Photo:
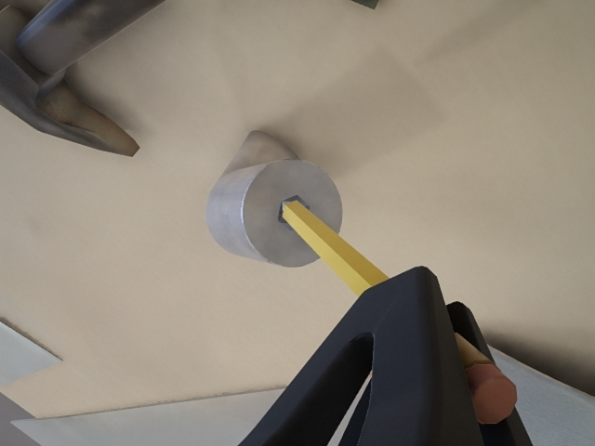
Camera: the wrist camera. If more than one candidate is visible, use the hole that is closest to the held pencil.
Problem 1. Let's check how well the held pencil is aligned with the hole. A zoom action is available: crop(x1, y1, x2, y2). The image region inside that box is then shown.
crop(220, 140, 330, 250)
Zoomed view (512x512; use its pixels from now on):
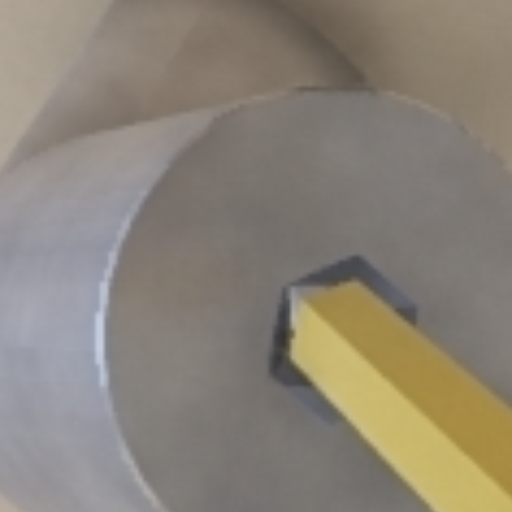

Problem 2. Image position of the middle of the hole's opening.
(344, 339)

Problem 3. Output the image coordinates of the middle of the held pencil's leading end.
(295, 290)

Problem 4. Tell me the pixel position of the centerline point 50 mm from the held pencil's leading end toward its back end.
(476, 461)

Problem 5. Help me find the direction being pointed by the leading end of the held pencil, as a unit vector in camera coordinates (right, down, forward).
[-0.22, -0.22, 0.95]

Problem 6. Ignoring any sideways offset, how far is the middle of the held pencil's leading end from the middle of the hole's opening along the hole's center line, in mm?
2.8 mm

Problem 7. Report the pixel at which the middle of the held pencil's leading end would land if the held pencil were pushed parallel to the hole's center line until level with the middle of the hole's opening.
(281, 291)

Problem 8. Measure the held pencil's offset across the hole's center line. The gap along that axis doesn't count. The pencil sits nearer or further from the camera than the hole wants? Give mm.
Nearer, 4.9 mm.

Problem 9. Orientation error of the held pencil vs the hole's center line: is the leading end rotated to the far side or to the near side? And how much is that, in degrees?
Far side, 9°

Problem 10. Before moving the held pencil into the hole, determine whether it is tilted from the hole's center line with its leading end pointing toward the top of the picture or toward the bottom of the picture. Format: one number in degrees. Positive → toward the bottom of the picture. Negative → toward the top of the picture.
-12

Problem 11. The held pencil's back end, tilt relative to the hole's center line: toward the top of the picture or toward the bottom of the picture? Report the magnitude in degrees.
Down, 12°

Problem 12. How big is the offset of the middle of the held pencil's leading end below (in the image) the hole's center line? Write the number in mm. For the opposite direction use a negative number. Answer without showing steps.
-3.6

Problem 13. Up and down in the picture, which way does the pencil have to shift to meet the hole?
Down
